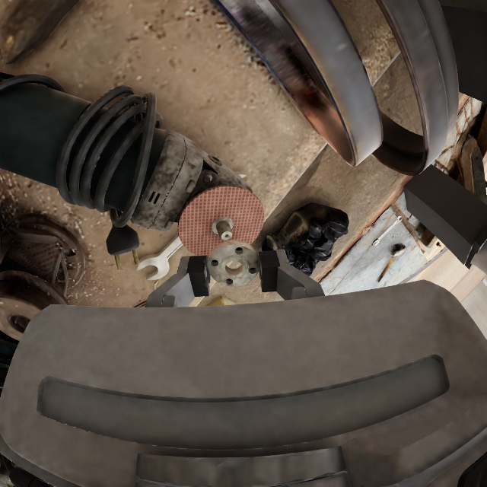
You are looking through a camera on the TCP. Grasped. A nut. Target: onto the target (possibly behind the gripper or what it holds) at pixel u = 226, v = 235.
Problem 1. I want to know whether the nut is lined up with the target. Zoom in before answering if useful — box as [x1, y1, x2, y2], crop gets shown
[180, 190, 280, 290]
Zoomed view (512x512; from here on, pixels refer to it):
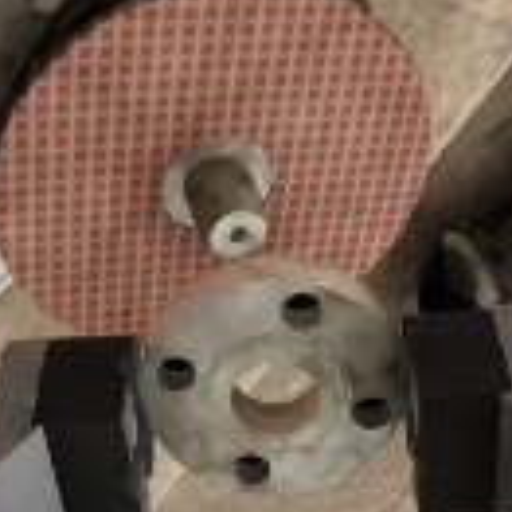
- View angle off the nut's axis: 35°

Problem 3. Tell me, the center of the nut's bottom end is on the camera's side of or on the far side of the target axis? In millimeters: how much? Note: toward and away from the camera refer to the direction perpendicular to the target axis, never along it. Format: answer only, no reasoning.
2.7 mm to the camera's side

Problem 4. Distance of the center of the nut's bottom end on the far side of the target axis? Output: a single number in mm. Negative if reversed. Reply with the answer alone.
-2.7
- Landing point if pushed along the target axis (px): [217, 226]
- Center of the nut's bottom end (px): [274, 368]
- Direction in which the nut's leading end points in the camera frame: [-0.04, -0.51, 0.86]
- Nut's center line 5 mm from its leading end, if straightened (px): [287, 399]
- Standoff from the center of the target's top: 26.6 mm
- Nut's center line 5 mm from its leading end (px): [275, 394]
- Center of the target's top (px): [238, 234]

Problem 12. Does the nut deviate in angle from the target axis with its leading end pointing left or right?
Right

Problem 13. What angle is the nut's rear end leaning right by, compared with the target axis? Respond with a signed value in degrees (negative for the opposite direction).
-12

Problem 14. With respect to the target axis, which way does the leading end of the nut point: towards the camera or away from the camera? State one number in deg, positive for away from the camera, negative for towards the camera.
15

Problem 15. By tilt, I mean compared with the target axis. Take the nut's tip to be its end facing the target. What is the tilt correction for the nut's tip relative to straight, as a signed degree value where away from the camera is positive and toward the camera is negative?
-15°
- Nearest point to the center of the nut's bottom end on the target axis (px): [297, 376]
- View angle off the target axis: 42°
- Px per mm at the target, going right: 7.6
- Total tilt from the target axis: 19°
